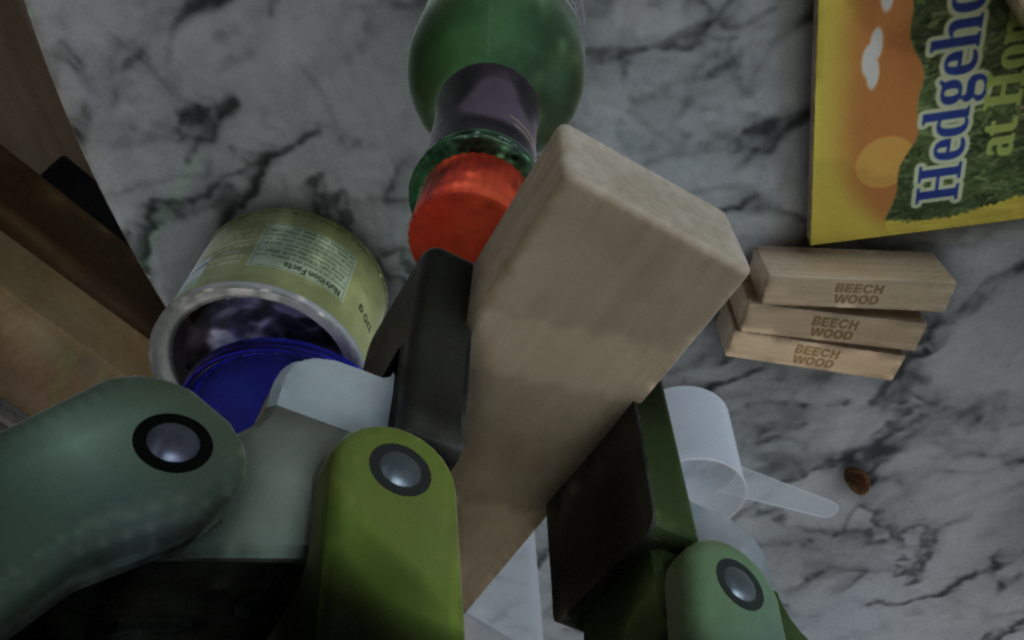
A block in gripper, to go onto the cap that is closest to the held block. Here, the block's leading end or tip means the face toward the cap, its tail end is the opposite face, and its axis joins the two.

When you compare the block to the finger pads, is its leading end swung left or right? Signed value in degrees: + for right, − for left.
1
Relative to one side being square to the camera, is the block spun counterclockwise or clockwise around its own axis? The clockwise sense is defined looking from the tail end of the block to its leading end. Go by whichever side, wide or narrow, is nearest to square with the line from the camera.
clockwise
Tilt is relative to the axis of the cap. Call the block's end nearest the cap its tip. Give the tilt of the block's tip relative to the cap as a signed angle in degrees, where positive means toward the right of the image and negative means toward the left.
-2°
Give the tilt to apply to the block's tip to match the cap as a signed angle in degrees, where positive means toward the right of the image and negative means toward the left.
+2°
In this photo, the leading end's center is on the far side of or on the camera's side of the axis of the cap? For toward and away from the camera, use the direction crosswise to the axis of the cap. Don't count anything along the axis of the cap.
camera's side
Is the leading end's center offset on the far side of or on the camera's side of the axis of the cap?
camera's side
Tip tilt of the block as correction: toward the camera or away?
As correction, the tip should be tilted 2° toward the camera.
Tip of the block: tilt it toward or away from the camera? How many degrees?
Toward, 2°
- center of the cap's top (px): (468, 245)
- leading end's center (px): (502, 373)
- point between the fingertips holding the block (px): (514, 343)
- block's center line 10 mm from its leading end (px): (501, 418)
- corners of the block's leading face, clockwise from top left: (560, 118), (728, 209), (461, 551), (324, 501)
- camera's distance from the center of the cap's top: 15.8 cm
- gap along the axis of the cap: 40 mm
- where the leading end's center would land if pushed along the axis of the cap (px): (512, 234)
